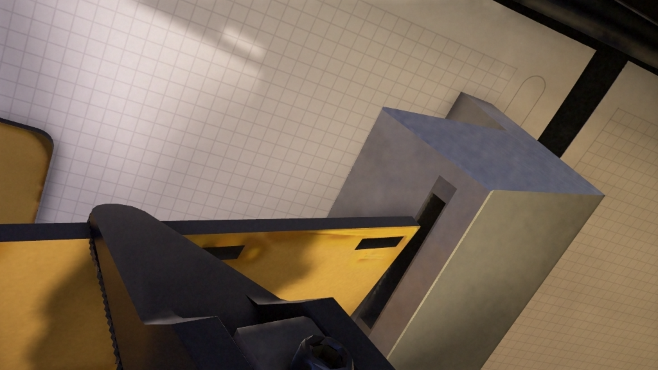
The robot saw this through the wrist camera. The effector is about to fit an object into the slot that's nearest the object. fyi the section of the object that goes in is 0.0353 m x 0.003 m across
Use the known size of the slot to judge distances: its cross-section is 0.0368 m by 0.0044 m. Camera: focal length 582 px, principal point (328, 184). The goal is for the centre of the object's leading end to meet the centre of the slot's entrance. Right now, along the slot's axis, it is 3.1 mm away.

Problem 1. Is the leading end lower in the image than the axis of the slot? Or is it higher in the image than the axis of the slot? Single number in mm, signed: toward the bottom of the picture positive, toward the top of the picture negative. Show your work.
Leading end at (375, 274), slot at (400, 263)
Gap along the axis ≈ 3.1 mm
Pushed straight in, it lands at (384, 273)
Its miss has a component of 8.3 px toward the bottom of the picture
Scale that way ≈ 4.37 px/mm
Offset = 8.3 / 4.37 = 1.9 mm
Answer: 1.9

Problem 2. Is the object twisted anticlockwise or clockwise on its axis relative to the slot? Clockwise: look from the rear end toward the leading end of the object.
clockwise

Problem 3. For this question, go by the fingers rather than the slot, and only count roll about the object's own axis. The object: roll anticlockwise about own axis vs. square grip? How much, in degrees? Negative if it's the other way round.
-9

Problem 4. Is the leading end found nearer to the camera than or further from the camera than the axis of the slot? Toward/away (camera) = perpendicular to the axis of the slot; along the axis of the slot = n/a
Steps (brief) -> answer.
Leading end at (375, 274), slot at (400, 263)
Gap along the axis ≈ 3.1 mm
Pushed straight in, it lands at (384, 273)
Its miss has a component of 16.9 px further from the camera
Scale that way ≈ 3.37 px/mm
Offset = 16.9 / 3.37 = 5.0 mm
Answer: further

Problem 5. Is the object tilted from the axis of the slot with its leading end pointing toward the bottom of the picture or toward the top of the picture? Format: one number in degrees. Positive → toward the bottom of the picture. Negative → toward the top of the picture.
0

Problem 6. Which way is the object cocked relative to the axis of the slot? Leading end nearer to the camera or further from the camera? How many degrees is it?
nearer, 2°

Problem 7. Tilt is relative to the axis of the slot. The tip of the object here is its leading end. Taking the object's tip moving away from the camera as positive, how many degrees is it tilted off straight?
-2°
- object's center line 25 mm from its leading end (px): (292, 285)
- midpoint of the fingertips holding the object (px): (80, 300)
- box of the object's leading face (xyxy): [335, 216, 422, 327]
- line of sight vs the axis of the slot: 38°
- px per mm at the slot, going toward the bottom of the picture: 4.4
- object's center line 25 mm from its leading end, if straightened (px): (295, 284)
